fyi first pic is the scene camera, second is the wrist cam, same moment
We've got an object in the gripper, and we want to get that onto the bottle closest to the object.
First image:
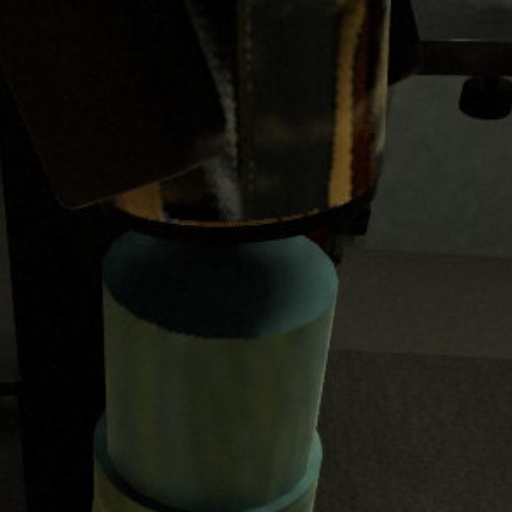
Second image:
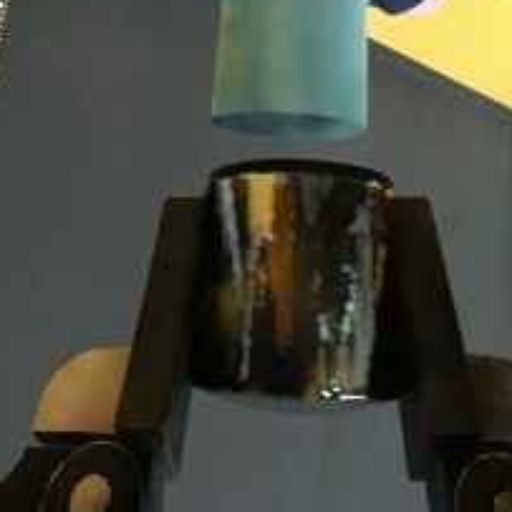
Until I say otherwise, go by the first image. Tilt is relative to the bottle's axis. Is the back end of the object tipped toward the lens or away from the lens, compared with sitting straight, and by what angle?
Away from the lens, 6.1°
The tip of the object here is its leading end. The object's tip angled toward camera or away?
toward
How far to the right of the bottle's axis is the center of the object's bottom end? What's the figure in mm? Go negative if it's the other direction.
1
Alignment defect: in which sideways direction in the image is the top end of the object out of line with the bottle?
Left
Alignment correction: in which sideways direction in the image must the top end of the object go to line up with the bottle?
Right
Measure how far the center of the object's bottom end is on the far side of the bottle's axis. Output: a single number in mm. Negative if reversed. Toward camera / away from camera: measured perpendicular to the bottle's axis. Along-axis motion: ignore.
2
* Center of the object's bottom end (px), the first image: (237, 188)
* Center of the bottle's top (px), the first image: (220, 269)
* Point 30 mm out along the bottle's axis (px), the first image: (238, 38)
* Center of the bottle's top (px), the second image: (287, 128)
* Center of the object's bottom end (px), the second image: (299, 182)
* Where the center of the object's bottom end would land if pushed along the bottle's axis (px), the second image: (301, 128)
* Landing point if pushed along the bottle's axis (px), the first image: (231, 261)
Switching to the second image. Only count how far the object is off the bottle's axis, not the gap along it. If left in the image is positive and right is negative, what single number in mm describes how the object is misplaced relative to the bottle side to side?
-3 mm
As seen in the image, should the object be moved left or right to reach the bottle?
Left
